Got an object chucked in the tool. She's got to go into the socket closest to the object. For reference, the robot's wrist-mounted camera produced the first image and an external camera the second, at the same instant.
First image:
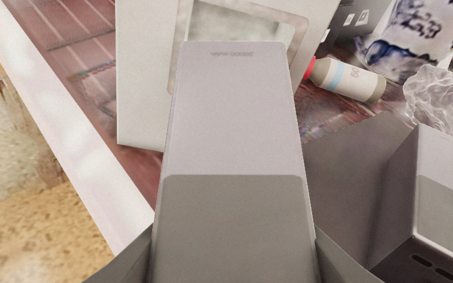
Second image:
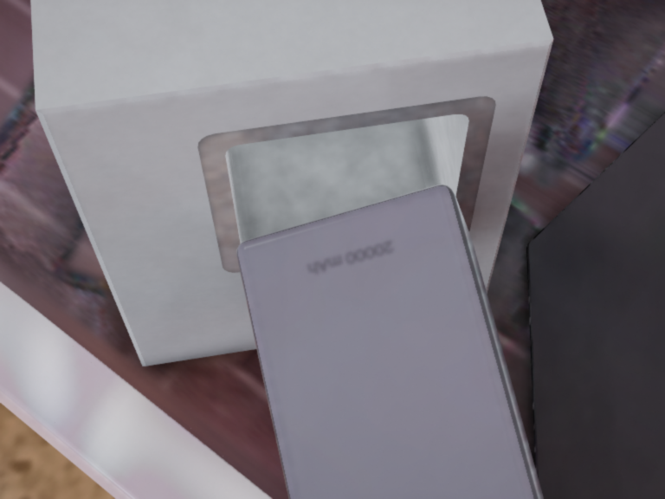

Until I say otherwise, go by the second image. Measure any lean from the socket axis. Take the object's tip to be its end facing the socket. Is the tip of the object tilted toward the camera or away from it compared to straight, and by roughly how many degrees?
Toward the camera, 12°
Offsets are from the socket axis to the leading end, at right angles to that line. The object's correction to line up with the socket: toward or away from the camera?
Toward
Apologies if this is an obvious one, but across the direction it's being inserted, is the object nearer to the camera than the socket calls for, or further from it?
further
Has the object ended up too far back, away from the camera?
Yes
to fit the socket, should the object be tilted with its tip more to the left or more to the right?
right
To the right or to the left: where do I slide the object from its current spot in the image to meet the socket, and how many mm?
To the left, 0.7 mm
